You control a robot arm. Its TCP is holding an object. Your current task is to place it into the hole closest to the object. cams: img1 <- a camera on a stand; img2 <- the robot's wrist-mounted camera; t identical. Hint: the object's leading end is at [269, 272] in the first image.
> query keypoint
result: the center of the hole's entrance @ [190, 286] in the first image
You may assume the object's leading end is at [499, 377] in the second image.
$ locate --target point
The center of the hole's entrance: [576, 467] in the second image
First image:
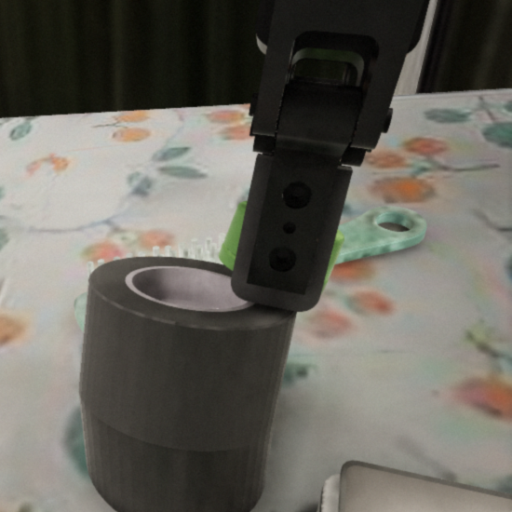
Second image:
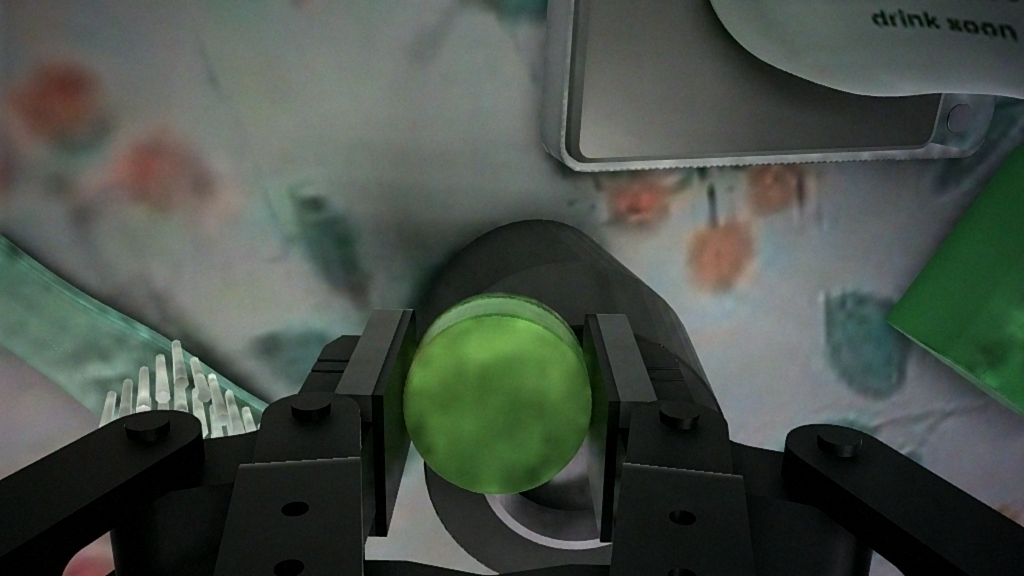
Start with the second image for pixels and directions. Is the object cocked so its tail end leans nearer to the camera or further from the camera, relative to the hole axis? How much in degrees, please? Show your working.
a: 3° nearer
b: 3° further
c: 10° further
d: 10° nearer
Leading end at [499, 377]
10 mm back along its center line: [498, 394]
If it were straight, that would be at [498, 404]
The difference has a component of 9.7 px nearer to the camera
At about 5.47 px/mm, that's 9.7 / 5.47 = 1.8 mm
Its tail end leans asin(1.8 / 10) = 10° that way, so its leading end points further from the camera
Final answer: d

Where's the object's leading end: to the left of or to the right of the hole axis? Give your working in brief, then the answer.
Leading end at [499, 377], hole at [576, 467]
Gap along the axis ≈ 3.8 mm
Pushed straight in, it lands at [500, 368]
Its miss has a component of 72.5 px to the left
Scale that way ≈ 5.5 px/mm
Offset = 72.5 / 5.5 = 13.2 mm
Final answer: left

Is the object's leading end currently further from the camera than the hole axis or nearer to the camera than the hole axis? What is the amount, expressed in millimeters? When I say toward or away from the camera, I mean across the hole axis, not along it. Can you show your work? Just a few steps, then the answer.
The second image: leading end at [499, 377], hole at [576, 467]
The first image: leading end at [269, 272], hole at [190, 286]
Let g be the gap along the axis, d the offset away from the second image's camera, and s the offset to the right in the second image
s ≈ -13.2 mm
In the second image it looks -16.6 mm out along the axis: 0.53 g + 0.85 d + 0.06 s = -16.6
In the first image it looks 7.5 mm out along the axis: 0.95 g + 0.01 d - 0.32 s = 7.5
Solving: g = 3.7 mm, d = -20.9 mm
Final answer: 20.9 mm nearer

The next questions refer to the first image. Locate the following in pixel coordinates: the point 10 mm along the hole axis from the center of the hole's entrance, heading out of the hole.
[195, 252]

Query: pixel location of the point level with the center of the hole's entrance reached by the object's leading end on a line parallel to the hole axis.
[267, 284]
